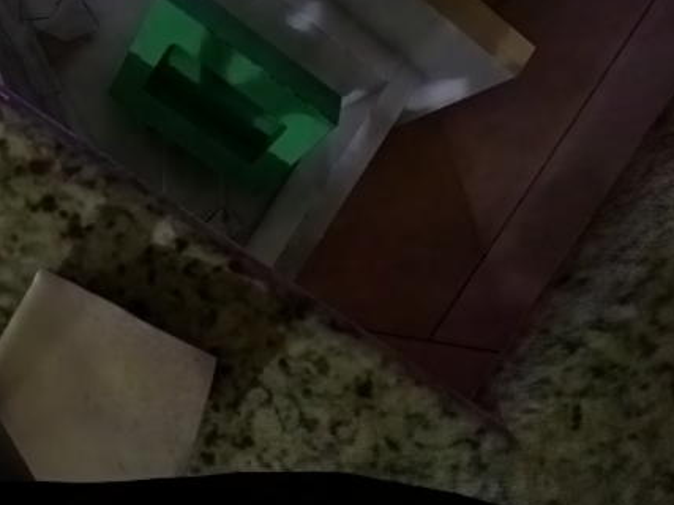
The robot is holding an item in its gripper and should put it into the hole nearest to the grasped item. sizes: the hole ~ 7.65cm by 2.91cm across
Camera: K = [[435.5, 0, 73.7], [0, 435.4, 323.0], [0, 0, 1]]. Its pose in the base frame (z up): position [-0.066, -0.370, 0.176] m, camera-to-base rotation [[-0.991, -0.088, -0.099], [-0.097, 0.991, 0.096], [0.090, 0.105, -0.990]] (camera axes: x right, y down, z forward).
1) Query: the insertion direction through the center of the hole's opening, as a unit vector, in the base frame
[-0.37, -0.75, -0.55]
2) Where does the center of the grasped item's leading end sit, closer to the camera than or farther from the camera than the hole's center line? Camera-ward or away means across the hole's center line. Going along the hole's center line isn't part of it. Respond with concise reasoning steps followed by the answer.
Leading end at [119, 325], hole at [214, 107]
Gap along the axis ≈ 150.1 mm
Pushed straight in, it lands at [211, 114]
Its miss has a component of 7.6 px farther from the camera
Scale that way ≈ 1.85 px/mm
Offset = 7.6 / 1.85 = 4.1 mm
Final answer: Farther
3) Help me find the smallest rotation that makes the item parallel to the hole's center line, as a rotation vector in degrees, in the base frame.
[-1, 1, 0]
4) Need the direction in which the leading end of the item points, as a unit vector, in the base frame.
[-0.36, -0.74, -0.57]
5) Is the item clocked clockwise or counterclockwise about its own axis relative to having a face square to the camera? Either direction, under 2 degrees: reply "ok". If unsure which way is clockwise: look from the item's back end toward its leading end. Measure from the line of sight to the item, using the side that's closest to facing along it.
Clockwise
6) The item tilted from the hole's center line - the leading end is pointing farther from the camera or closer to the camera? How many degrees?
Farther, 1 degree
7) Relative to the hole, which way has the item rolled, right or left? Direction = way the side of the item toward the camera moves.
Left
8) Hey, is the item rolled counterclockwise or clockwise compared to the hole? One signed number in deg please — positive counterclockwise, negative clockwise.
8
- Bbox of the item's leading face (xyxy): [30, 265, 219, 378]
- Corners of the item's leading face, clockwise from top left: [41, 265], [219, 354], [189, 378], [30, 299]
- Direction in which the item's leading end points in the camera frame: [0.38, -0.76, 0.53]
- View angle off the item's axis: 56 degrees
